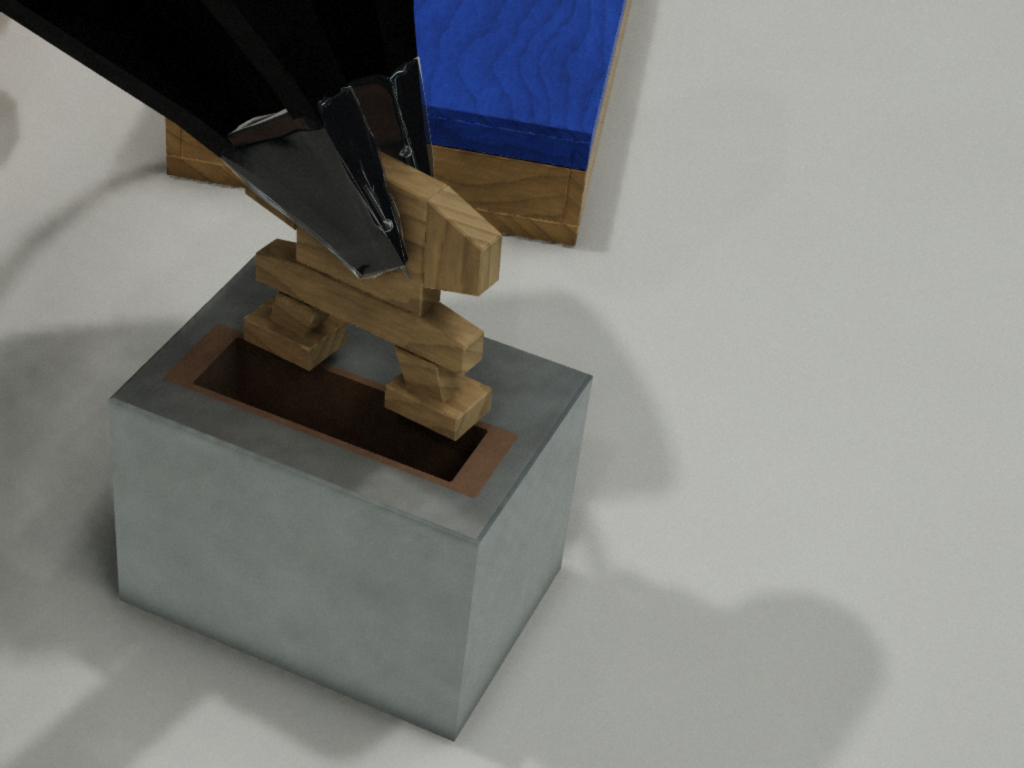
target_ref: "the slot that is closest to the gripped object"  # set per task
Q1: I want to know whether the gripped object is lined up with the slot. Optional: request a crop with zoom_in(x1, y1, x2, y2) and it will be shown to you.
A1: zoom_in(90, 100, 630, 640)
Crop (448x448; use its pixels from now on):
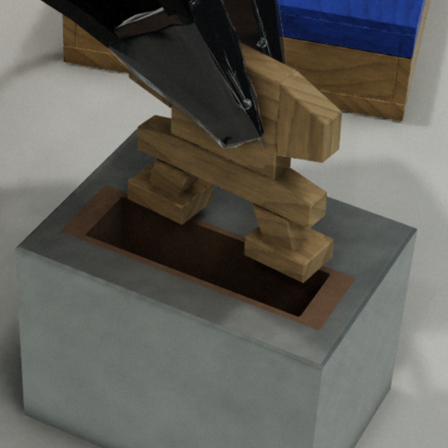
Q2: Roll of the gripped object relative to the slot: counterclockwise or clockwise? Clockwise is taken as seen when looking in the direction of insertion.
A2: Clockwise
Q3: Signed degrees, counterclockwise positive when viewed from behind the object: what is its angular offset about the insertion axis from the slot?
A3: -9.2
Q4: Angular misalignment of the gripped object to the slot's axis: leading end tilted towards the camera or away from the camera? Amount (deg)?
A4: Towards, 1.7°
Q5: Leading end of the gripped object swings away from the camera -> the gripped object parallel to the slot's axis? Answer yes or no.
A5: Yes
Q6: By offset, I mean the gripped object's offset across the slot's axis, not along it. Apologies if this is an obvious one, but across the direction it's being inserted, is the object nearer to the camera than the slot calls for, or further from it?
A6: further
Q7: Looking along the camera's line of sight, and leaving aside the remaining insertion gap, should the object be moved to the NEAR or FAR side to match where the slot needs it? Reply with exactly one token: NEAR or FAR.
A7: NEAR
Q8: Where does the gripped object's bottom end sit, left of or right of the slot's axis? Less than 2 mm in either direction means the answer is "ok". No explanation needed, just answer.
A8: Right
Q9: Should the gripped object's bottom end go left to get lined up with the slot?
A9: Yes
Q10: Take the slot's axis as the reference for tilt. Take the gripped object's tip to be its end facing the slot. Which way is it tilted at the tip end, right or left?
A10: right
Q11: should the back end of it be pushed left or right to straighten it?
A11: right
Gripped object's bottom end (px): (228, 227)
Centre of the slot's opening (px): (207, 254)
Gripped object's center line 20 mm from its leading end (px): (230, 150)
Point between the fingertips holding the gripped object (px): (252, 133)
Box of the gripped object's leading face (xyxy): [126, 175, 333, 284]
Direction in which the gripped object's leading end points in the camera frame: [-0.07, 0.78, 0.62]
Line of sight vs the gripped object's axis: 52.0°
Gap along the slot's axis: 3 mm
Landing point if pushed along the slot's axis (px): (227, 240)
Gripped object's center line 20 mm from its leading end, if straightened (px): (233, 152)
